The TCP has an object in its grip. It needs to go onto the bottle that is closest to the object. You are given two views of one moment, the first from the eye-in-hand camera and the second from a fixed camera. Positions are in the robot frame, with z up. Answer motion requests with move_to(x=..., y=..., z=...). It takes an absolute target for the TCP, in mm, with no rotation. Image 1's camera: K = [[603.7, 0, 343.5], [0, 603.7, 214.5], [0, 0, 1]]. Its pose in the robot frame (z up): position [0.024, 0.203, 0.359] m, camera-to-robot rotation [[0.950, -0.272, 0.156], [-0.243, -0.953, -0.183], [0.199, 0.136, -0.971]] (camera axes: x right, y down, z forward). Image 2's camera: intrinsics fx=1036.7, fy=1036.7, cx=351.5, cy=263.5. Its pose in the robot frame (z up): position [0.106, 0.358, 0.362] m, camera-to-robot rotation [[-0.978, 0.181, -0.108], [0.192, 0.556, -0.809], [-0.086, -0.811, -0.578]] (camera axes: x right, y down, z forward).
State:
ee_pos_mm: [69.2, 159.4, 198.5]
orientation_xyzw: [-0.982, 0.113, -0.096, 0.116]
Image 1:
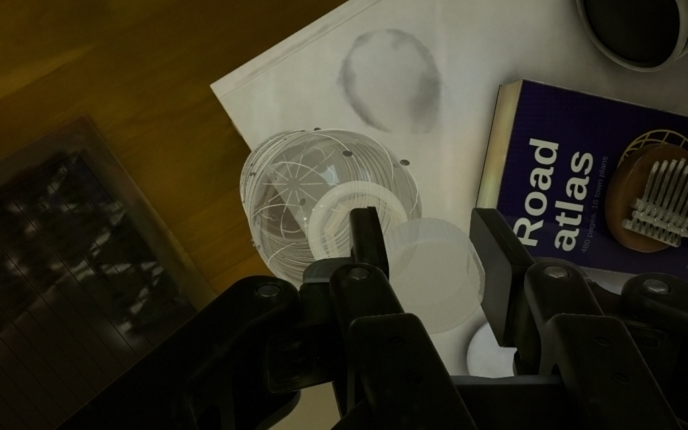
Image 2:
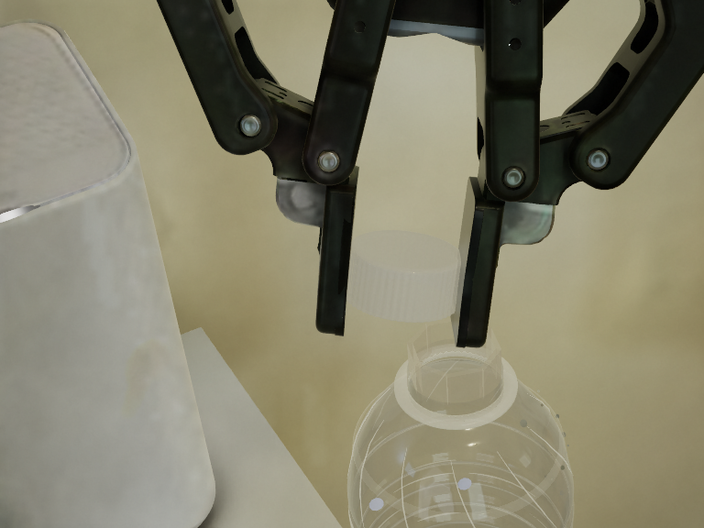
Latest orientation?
[-0.982, 0.113, -0.096, 0.116]
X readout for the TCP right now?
69.2
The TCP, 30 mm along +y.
move_to(x=69.2, y=189.4, z=198.5)
